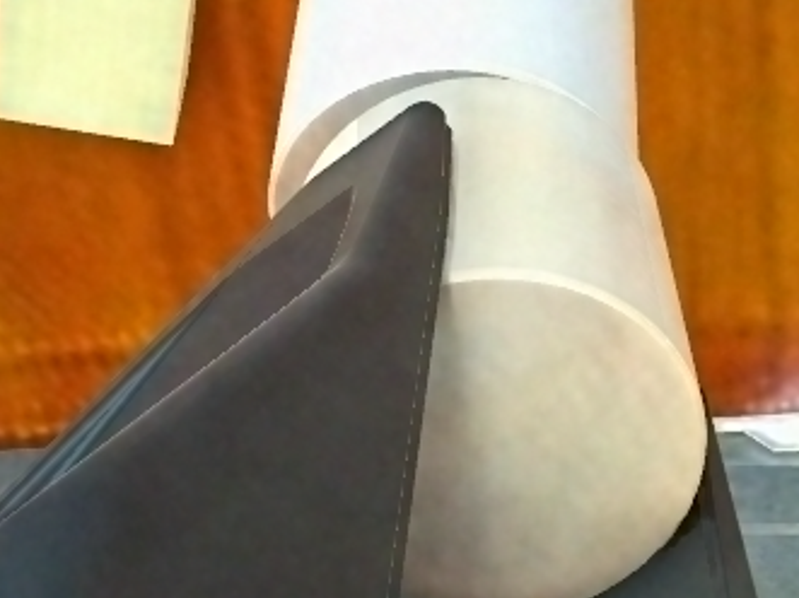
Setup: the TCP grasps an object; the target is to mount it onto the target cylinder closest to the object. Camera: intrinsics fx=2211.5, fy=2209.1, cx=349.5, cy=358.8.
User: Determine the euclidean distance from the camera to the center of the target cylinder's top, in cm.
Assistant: 18.0 cm
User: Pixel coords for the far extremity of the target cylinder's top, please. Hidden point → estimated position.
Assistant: [446, 355]
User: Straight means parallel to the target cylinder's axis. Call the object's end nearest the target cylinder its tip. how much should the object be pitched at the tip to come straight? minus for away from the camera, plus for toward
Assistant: +11°
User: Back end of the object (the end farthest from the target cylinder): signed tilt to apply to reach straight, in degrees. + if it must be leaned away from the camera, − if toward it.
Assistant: 11°
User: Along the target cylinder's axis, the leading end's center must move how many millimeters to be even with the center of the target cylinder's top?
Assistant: 2.9 mm
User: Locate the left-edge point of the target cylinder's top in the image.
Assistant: [266, 210]
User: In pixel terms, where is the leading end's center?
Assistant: [474, 240]
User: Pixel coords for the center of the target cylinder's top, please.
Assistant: [452, 218]
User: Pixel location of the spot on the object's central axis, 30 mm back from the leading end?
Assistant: [494, 455]
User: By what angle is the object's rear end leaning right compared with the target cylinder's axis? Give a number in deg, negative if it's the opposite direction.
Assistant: +4
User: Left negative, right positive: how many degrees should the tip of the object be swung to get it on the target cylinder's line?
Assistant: 4°
